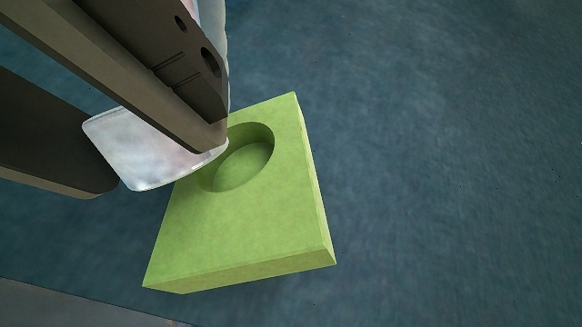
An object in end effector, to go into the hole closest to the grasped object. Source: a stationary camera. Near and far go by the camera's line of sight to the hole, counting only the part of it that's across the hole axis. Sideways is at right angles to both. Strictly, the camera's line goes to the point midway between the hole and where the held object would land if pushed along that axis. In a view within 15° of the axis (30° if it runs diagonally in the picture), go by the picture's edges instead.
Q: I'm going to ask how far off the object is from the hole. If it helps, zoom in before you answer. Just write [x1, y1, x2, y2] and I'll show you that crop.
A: [70, 27, 370, 327]
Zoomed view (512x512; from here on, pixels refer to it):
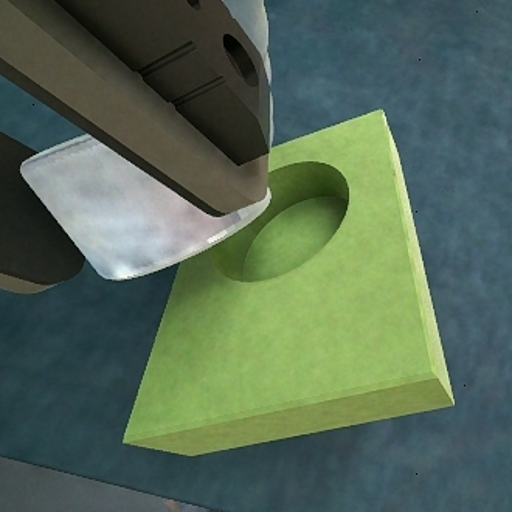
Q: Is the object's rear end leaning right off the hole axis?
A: yes
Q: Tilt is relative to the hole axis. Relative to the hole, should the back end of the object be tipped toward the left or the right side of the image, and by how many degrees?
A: Toward the left side, 15 degrees
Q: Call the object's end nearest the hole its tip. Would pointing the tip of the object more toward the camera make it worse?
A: Yes
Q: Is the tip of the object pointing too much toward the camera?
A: Yes
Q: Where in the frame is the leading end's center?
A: (195, 232)
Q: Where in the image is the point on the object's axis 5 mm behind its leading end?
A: (181, 210)
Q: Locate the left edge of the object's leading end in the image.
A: (105, 275)
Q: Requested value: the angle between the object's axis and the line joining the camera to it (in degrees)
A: 78°
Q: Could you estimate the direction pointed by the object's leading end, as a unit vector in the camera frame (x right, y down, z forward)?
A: [0.32, 0.86, 0.40]
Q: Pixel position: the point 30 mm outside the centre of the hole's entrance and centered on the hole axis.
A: (182, 97)
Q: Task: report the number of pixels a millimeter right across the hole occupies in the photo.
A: 4.5
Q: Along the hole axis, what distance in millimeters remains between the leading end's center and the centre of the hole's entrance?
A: 9 mm
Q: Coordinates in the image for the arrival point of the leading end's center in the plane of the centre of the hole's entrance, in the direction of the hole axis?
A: (223, 257)
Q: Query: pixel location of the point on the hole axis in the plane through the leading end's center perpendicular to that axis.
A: (256, 187)
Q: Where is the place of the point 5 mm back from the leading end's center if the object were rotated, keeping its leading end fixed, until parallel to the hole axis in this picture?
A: (176, 216)
